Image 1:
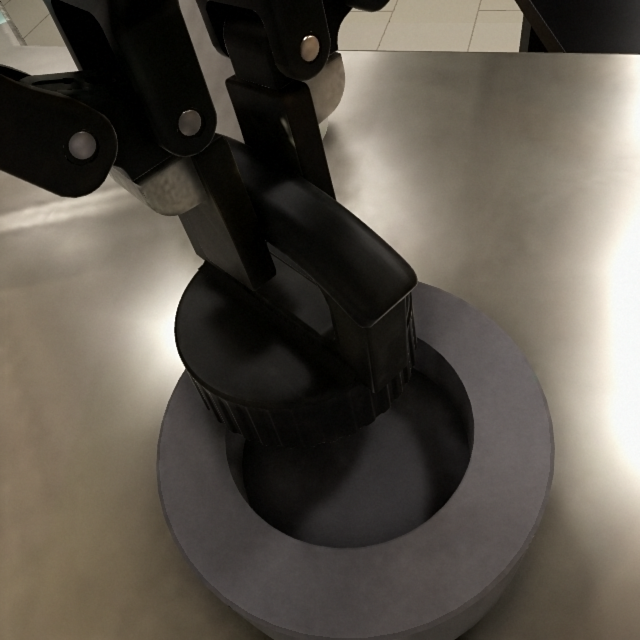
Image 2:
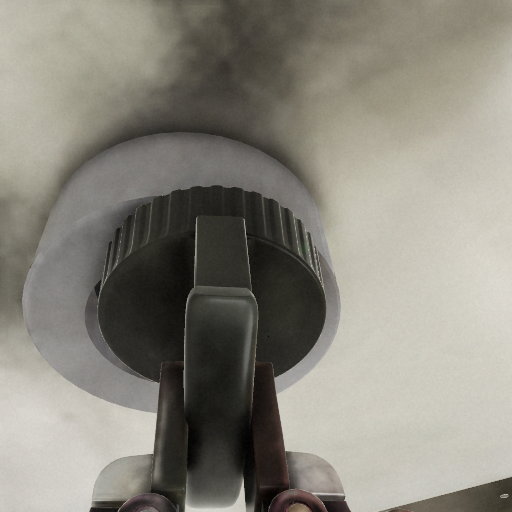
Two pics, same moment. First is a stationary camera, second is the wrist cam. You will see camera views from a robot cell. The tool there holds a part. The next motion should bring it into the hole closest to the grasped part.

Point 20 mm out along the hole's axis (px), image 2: [183, 370]
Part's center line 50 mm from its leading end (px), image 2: [215, 401]
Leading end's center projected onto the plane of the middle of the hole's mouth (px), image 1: [304, 350]
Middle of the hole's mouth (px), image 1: [346, 421]
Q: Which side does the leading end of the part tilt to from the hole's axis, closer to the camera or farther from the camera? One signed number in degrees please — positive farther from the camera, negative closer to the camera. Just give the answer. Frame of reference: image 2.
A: 1
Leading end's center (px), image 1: [303, 347]
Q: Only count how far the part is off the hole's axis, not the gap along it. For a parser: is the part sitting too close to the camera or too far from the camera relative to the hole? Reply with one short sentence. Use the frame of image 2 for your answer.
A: It is too close to the camera.
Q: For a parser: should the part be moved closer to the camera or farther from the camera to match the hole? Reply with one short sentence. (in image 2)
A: It should be moved farther from the camera.
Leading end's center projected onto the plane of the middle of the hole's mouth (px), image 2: [213, 270]
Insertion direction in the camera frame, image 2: [-0.06, -0.65, 0.76]
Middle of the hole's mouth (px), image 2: [185, 325]
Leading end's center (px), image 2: [213, 274]
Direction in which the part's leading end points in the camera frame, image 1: [0.15, 0.61, 0.78]
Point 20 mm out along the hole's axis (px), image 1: [337, 385]
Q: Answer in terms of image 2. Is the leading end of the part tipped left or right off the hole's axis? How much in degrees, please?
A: Left, 1°
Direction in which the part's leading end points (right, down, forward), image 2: [-0.07, -0.63, 0.77]
